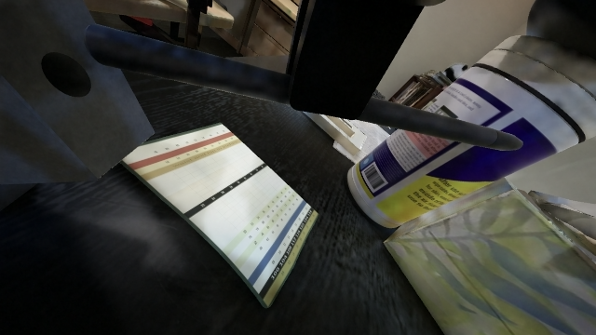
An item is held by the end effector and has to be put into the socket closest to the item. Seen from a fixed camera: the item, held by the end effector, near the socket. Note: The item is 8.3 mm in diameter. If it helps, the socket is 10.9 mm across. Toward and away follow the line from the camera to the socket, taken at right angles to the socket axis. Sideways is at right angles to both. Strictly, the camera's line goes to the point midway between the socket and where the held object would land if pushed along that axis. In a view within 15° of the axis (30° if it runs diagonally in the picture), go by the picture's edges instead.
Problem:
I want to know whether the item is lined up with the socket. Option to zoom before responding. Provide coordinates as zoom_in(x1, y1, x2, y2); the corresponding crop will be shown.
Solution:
zoom_in(0, 0, 260, 260)
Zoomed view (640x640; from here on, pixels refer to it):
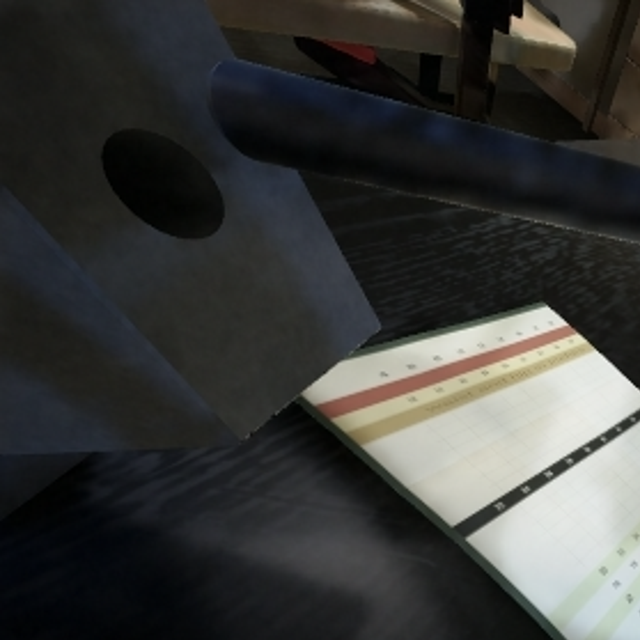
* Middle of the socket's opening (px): (169, 187)
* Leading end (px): (239, 110)
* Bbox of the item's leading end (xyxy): [199, 55, 273, 159]
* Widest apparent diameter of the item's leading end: 111 px
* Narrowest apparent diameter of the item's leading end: 63 px
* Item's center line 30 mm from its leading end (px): (573, 190)
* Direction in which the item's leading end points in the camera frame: [-0.96, -0.12, -0.27]
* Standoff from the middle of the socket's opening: 15.8 mm
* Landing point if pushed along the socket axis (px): (59, 110)
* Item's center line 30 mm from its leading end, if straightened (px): (562, 110)

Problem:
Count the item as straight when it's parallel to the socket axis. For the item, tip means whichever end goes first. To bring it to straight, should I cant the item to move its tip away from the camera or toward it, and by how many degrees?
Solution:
Tip away from the camera, 6°

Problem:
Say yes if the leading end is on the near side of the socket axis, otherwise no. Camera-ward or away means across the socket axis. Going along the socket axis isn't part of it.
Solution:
Yes

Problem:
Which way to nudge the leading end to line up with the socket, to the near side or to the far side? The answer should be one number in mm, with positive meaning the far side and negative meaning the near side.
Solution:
5.5

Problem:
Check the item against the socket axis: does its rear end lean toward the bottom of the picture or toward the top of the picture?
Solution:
Down

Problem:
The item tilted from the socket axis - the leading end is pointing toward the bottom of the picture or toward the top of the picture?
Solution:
Up
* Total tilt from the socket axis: 15°
